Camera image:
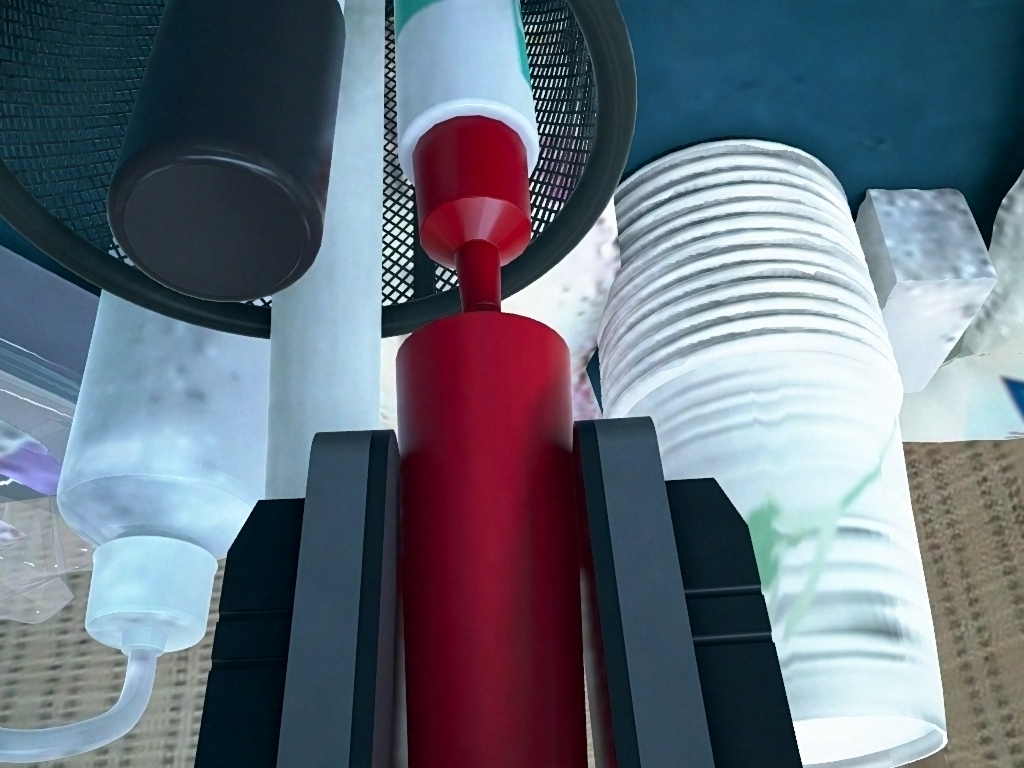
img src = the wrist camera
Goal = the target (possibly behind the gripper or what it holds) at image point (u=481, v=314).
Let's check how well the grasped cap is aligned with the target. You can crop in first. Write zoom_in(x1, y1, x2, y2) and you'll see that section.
zoom_in(270, 200, 750, 680)
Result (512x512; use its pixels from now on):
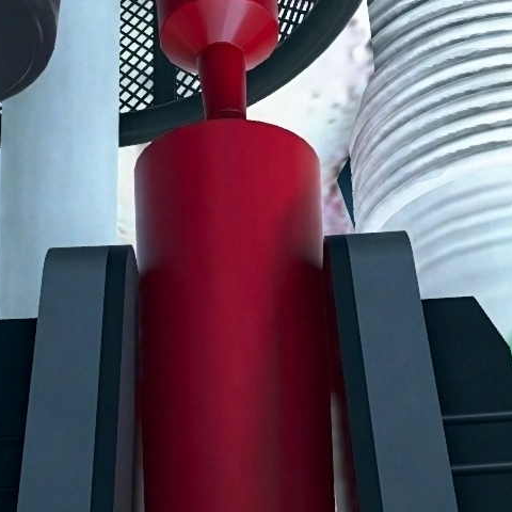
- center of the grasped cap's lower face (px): [227, 171]
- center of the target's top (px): [226, 122]
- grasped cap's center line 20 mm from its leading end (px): [234, 368]
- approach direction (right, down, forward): [-0.04, -0.83, 0.56]
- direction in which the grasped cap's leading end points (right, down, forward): [-0.04, -0.85, 0.52]
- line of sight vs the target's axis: 52°
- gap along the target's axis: 5.7 mm
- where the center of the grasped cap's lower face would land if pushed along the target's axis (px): [225, 123]

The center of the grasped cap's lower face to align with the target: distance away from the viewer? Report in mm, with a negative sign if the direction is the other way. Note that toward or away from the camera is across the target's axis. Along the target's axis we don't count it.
-0.1

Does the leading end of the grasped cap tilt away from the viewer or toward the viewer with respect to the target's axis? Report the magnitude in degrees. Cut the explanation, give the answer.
3° toward

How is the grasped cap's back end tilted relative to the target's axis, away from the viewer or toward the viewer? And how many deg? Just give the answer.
3° away

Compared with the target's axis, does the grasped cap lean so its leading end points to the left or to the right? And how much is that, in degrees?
0°

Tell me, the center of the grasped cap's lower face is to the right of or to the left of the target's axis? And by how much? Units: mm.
0.0 mm
